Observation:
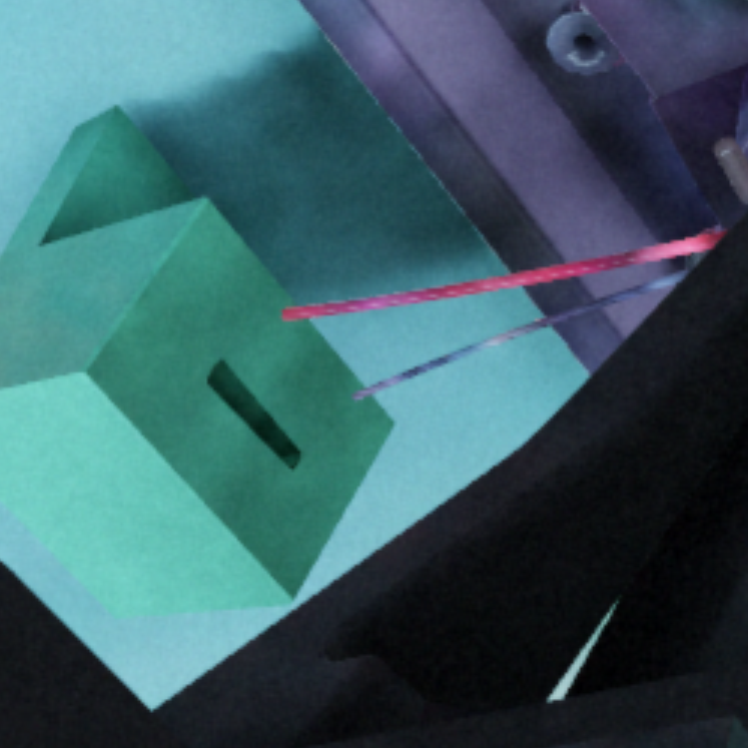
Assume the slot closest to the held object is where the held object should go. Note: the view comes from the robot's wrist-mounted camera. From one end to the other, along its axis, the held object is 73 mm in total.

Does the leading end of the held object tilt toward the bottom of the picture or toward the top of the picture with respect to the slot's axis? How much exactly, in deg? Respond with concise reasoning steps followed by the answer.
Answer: Leading end at (319,355)
30 mm back along its center line: (562,294)
If it were straight, that would be at (554,308)
The difference has a component of 12.5 px toward the top of the picture
At about 11.49 px/mm, that's 12.5 / 11.49 = 1.1 mm
Its tail end leans asin(1.1 / 30) = 2° that way, so its leading end points toward the bottom of the picture
Answer: Down, 2°
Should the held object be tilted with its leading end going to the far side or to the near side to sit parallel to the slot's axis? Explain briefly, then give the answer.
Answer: If it were straight, the held object would be seen about 44° from end-on
It's seen about 47° from end-on
Its tail end leans 47 - 44 = 3° to the far side, so its leading end points to the near side
Answer: Far side
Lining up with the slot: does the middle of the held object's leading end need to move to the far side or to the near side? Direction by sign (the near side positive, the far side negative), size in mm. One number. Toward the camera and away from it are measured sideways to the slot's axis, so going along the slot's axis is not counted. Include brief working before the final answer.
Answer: Leading end at (319,355), slot at (255,417)
Gap along the axis ≈ 15.7 mm
Pushed straight in, it lands at (215,376)
Its miss has a component of 32.5 px to the near side
Scale that way ≈ 7.3 px/mm
Offset = 32.5 / 7.3 = 4.5 mm
Answer: -4.5
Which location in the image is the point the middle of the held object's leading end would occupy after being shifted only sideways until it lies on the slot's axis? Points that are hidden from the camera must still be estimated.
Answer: (360,398)
